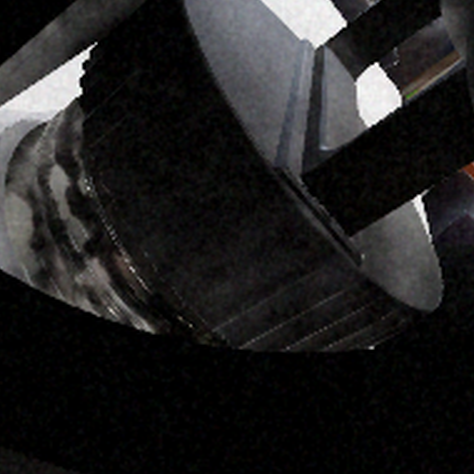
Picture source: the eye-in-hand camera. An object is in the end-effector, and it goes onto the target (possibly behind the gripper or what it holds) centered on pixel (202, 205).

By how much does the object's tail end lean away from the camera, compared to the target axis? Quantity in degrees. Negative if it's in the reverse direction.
1
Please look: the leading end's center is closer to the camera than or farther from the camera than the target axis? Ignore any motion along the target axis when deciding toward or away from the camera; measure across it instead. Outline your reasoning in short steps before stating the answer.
Leading end at [227, 191], target at [202, 205]
Gap along the axis ≈ 6.9 mm
Pushed straight on, it lands at [198, 211]
Its miss has a component of 6.7 px closer to the camera
Scale that way ≈ 2.54 px/mm
Offset = 6.7 / 2.54 = 2.6 mm
Final answer: Closer
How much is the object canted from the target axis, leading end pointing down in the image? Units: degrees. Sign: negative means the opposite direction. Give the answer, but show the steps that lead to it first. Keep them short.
Leading end at [227, 191]
30 mm back along its center line: [363, 93]
If it were straight, that would be at [363, 94]
The difference has a component of 1.1 px up in the image
At about 6.07 px/mm, that's 1.1 / 6.07 = 0.2 mm
Its tail end leans asin(0.2 / 30) = 0° that way
Final answer: 0
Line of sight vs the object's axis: 66 degrees
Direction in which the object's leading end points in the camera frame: [-0.77, 0.57, 0.28]
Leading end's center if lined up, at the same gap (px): [230, 185]
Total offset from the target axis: 2.7 mm
